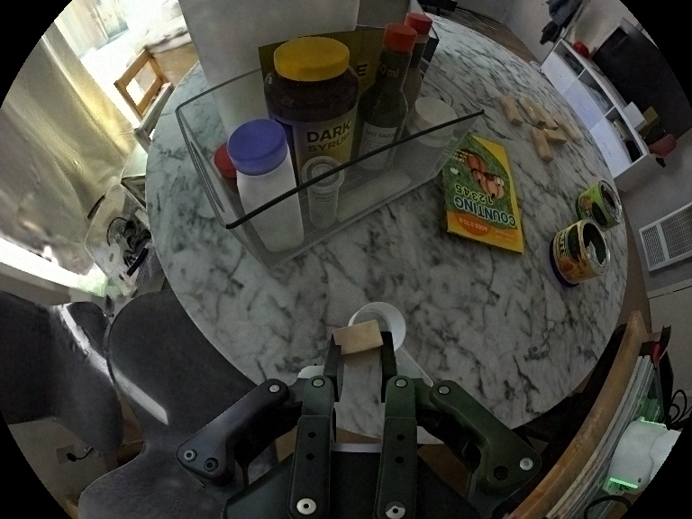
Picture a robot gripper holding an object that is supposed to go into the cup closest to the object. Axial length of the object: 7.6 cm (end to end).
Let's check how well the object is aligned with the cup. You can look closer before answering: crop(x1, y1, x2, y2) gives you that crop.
crop(250, 280, 430, 460)
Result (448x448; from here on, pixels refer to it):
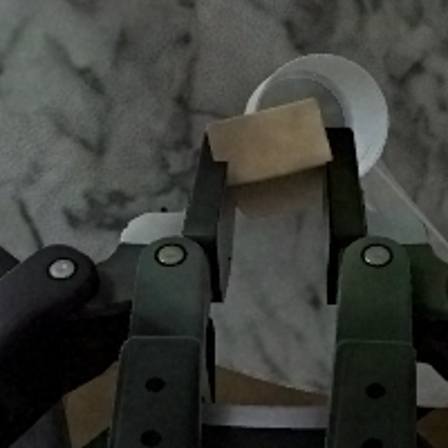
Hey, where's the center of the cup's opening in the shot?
[322, 122]
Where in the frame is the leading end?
[280, 189]
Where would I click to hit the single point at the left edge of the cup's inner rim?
[256, 123]
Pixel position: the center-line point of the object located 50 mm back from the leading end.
[273, 163]
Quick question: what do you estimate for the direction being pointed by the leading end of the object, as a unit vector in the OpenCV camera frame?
[0.09, 0.48, 0.87]
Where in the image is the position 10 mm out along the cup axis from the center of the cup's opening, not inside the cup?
[329, 121]
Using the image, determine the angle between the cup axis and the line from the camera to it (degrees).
12°
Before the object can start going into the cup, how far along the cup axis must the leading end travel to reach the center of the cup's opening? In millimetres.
Unclear from nearly end-on: roughly 0 to 13 mm. A look from the side would help.
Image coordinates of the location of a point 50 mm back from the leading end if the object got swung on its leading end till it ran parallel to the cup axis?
[310, 206]
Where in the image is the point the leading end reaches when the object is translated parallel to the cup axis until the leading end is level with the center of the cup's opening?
[278, 188]
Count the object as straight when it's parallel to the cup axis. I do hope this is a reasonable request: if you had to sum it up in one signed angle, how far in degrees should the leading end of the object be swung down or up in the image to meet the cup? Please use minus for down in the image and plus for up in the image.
+13°
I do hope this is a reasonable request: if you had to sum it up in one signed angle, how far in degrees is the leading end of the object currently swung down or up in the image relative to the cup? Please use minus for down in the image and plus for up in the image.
-13°
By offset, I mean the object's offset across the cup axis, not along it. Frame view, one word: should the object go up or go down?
up
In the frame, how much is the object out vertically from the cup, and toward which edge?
22.2 mm, toward the bottom edge
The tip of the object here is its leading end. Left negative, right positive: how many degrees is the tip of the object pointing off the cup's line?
10°
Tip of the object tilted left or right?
Right
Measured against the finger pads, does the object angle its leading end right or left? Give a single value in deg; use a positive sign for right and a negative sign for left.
0
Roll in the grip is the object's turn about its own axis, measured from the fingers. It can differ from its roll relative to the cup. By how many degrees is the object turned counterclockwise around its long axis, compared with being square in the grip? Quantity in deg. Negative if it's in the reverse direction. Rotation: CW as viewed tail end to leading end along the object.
14
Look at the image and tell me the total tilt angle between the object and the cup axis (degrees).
16°
